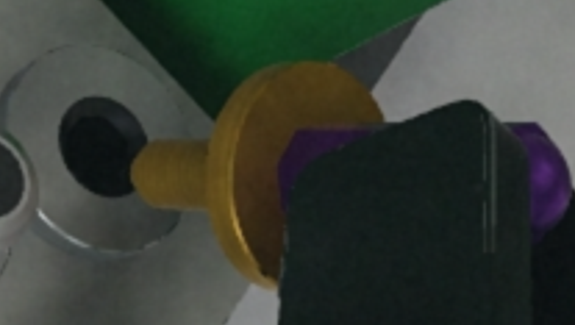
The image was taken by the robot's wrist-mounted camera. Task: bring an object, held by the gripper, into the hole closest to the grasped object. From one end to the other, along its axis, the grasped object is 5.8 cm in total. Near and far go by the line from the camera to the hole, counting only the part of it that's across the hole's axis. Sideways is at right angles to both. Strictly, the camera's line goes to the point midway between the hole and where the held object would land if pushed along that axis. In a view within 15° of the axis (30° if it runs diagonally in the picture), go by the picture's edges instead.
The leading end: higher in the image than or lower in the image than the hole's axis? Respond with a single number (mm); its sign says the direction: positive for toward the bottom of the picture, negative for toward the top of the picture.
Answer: 5

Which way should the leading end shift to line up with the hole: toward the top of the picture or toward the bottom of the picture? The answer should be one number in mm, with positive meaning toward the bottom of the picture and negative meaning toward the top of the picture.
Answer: -5

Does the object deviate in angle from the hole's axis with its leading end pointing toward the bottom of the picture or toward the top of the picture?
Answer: Up

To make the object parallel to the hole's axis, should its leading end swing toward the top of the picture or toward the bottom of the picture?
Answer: Down

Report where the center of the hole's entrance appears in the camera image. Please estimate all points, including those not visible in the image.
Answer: [105, 146]

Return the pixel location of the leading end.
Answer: [146, 172]

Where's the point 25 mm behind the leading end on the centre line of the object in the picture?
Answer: [297, 178]

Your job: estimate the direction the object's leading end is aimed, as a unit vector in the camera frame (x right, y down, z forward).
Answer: [-0.71, -0.05, 0.70]

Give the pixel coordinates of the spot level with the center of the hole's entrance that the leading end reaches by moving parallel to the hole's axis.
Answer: [112, 189]
